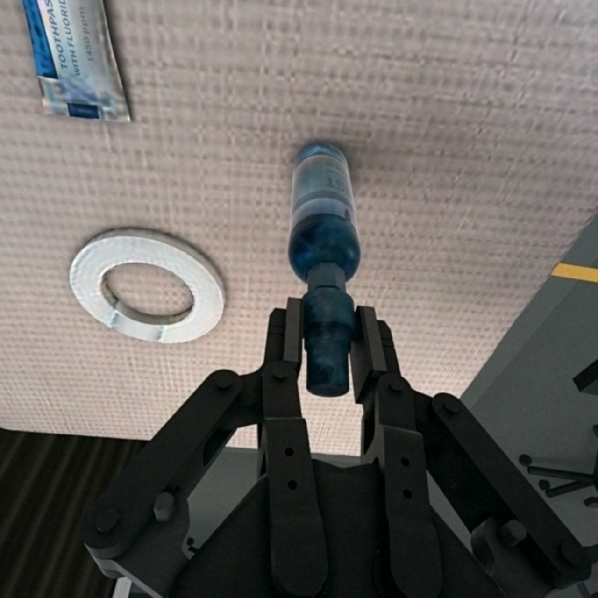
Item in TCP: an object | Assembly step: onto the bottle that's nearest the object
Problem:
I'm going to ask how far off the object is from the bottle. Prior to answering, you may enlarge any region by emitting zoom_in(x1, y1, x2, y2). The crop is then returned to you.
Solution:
zoom_in(230, 230, 430, 430)
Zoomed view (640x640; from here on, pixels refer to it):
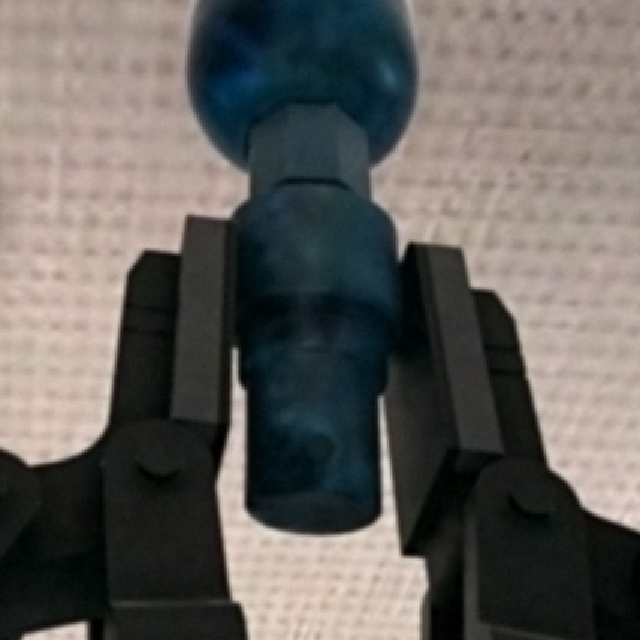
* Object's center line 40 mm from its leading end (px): (305,499)
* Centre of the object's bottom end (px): (312,230)

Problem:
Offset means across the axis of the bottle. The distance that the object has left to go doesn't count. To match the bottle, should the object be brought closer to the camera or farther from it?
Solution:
Farther

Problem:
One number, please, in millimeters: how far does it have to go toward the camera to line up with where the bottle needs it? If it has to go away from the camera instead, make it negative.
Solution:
-2.3 mm
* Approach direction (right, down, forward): [0.02, -0.69, 0.73]
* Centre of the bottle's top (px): (309,225)
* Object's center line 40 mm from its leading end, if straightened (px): (322,464)
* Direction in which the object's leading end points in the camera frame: [0.06, -0.83, 0.56]

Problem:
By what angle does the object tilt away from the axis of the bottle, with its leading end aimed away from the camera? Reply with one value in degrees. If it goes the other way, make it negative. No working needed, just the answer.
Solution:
-12

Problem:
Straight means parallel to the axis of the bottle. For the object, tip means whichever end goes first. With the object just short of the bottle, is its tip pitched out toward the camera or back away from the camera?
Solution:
Out toward the camera
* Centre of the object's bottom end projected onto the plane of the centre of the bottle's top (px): (311,213)
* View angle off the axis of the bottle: 44°

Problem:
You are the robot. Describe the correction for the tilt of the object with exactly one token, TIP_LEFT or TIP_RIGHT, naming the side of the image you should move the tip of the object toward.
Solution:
TIP_LEFT

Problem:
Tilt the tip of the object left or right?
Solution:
Left
